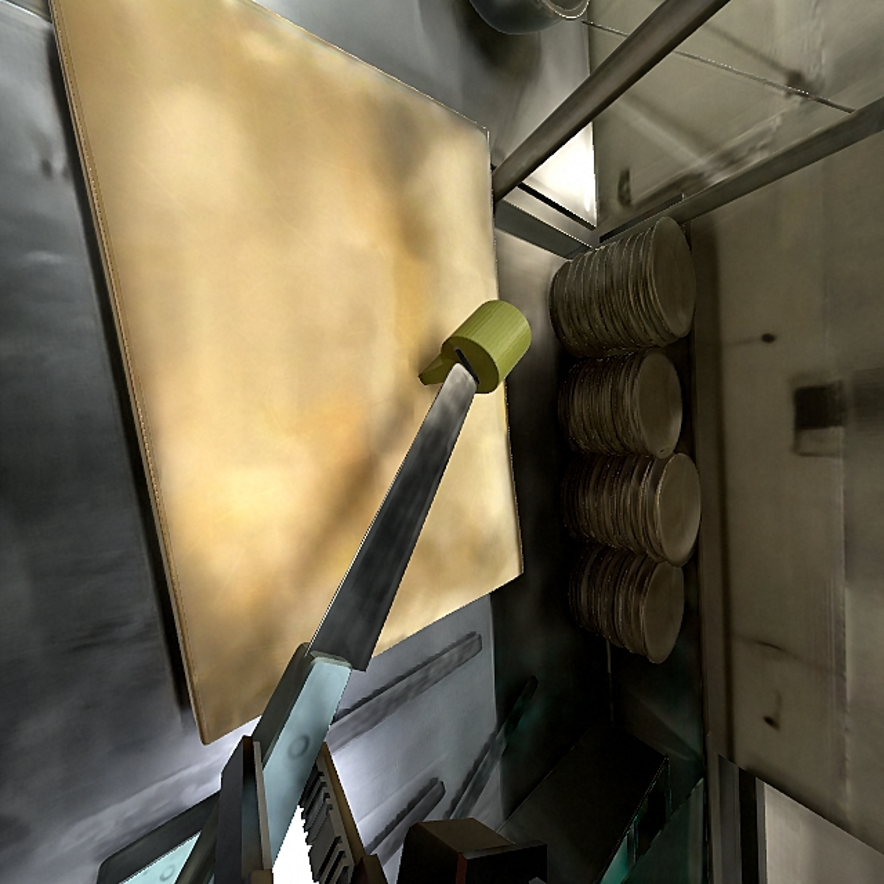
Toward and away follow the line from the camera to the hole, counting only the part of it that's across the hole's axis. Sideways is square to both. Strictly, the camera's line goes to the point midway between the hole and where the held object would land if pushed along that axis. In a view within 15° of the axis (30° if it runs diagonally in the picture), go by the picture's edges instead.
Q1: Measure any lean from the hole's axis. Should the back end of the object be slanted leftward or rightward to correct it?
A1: It should be slanted leftward.

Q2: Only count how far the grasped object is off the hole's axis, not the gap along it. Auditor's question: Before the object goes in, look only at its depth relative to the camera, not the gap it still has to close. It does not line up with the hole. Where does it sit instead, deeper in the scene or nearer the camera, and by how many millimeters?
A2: Nearer the camera, 8.3 mm

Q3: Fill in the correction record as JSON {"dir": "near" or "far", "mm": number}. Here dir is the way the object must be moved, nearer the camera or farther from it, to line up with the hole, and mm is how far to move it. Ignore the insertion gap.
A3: {"dir": "far", "mm": 8.3}

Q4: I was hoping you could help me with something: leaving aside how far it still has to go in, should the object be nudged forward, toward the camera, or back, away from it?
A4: back
